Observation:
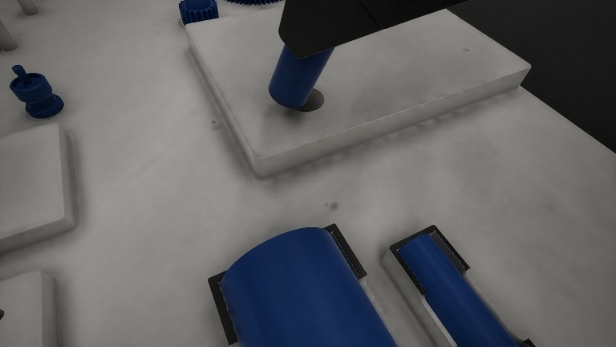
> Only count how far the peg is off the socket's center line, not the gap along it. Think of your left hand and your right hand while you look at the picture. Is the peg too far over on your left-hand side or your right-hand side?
It's too far over on the left-hand side.

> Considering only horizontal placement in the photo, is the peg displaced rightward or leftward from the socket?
It's displaced leftward.

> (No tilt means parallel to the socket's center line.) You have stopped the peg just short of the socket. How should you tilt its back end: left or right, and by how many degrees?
Left, 19°

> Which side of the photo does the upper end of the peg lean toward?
The right.

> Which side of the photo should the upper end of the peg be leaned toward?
The left.

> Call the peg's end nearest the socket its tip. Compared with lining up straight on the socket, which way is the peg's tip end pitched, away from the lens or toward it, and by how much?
Away from the lens, 7°

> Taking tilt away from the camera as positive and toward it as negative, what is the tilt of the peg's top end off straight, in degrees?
-7°

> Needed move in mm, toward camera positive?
-6.4 mm

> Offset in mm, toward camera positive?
6.4 mm

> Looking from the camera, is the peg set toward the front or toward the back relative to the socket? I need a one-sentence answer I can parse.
It is set toward the front.
